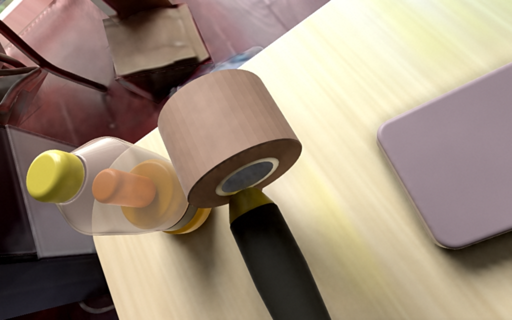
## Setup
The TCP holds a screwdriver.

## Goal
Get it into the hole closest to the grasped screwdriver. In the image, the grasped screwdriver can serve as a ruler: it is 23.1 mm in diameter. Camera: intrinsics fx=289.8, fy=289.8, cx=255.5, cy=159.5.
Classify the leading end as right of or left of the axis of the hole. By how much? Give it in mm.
left, 5.2 mm

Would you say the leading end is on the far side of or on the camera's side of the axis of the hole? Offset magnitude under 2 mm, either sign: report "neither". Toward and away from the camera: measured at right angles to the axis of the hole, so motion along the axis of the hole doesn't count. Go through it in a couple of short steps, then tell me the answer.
Leading end at [241, 191], hole at [247, 177]
Gap along the axis ≈ 0.6 mm
Pushed straight in, it lands at [241, 190]
Its miss has a component of 8.6 px away from the camera
Scale that way ≈ 0.7 px/mm
Offset = 8.6 / 0.7 = 12.3 mm
Answer: far side

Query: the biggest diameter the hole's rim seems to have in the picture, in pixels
57 px

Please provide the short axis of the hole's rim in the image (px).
19 px

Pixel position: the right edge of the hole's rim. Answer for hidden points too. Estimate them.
[273, 164]

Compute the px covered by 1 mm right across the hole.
2.4

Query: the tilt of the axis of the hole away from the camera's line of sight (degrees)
71°

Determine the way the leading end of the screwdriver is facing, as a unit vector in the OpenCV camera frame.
[-0.43, -0.82, 0.36]

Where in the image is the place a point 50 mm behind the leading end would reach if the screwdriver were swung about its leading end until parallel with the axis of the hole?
[295, 300]
